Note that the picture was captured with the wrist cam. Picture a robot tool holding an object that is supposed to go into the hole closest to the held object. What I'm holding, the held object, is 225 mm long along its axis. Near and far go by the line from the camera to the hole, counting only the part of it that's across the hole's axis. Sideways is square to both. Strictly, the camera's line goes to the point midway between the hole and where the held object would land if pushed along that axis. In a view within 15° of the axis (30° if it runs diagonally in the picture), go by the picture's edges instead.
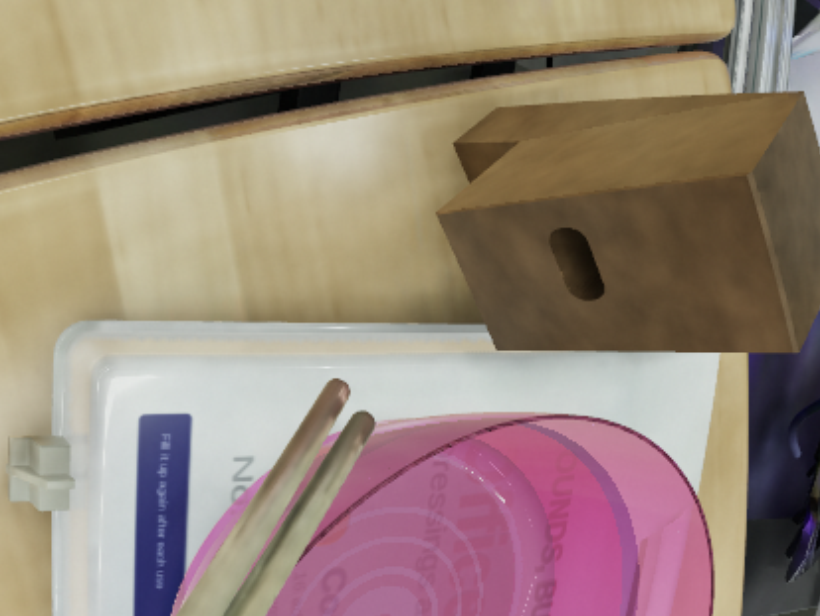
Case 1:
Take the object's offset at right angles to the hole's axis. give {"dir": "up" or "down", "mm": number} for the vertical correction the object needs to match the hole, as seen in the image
{"dir": "down", "mm": 10.2}
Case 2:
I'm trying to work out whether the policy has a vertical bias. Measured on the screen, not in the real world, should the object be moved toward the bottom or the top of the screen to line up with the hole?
Bottom
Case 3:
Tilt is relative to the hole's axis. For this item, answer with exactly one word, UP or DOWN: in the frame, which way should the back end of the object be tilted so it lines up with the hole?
UP
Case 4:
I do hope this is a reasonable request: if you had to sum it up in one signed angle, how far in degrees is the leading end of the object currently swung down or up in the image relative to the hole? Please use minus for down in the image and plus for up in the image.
+14°
